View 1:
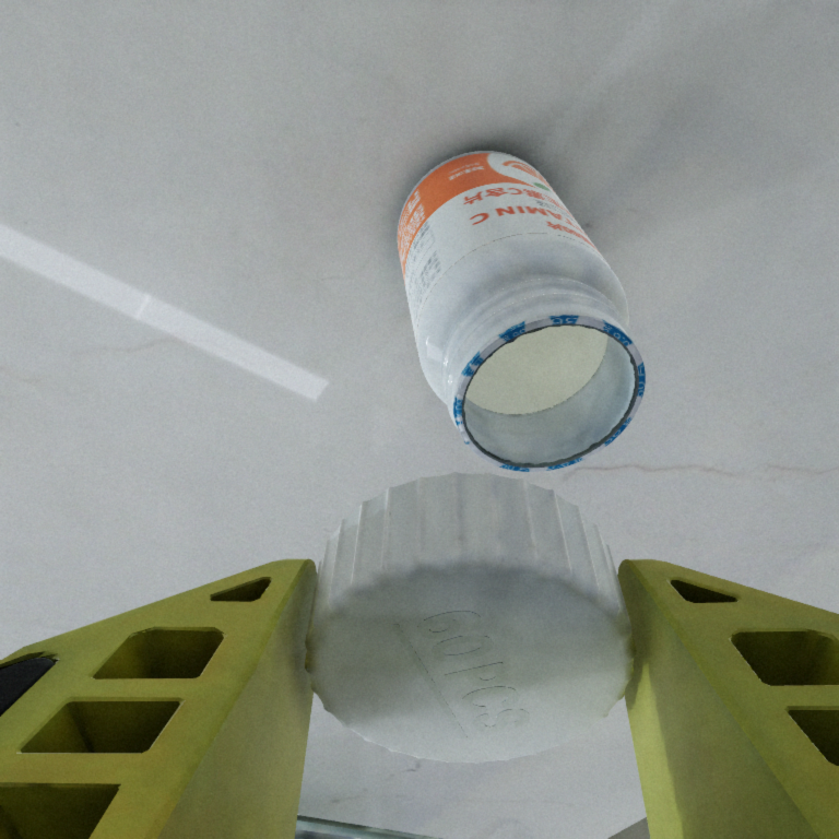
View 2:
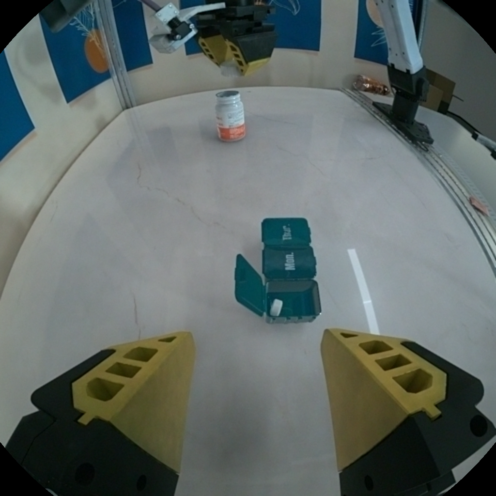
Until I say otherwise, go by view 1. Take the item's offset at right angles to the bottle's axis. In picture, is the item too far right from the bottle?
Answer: No

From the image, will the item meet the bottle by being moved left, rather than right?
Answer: No

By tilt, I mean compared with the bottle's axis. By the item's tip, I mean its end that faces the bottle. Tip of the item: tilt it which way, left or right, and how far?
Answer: 6° to the left

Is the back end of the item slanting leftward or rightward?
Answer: It slants leftward.

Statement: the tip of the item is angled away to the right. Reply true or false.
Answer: true

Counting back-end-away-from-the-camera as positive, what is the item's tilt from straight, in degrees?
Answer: -7 degrees

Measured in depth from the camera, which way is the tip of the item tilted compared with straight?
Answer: Away from the camera

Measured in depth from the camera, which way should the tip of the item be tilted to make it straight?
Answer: Toward the camera
